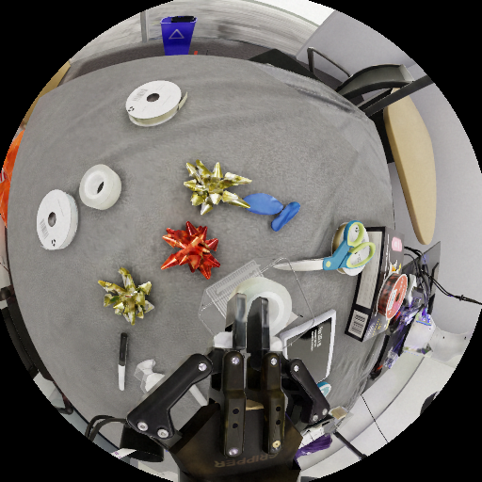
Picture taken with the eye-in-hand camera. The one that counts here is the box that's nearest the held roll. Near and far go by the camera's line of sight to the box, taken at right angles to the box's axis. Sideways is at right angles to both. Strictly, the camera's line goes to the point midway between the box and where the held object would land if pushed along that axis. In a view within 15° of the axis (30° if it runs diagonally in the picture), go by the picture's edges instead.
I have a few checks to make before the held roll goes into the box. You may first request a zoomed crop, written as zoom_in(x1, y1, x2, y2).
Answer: zoom_in(100, 170, 360, 430)
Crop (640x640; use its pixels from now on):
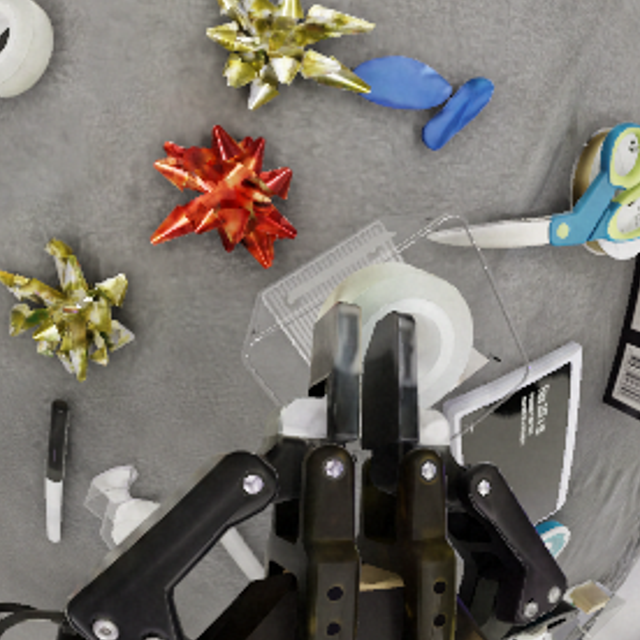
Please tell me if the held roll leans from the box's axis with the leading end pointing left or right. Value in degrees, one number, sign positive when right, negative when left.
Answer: -2
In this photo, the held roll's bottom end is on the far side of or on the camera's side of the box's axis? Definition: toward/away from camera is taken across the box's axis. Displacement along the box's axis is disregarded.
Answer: Camera's side
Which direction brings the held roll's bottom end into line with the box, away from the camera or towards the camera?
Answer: Away
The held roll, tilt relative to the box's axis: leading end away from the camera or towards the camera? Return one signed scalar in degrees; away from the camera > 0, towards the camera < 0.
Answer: 2
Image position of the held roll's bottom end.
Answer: [384, 331]
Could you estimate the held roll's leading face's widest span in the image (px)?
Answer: 142 px
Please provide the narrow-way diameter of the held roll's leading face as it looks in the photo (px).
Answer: 122 px
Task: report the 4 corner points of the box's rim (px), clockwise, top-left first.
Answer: [241, 352], [458, 211], [531, 376], [366, 496]
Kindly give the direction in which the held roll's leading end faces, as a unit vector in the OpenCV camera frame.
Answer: [-0.29, 0.02, 0.96]
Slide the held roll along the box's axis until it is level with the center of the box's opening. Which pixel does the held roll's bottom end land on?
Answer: [381, 329]
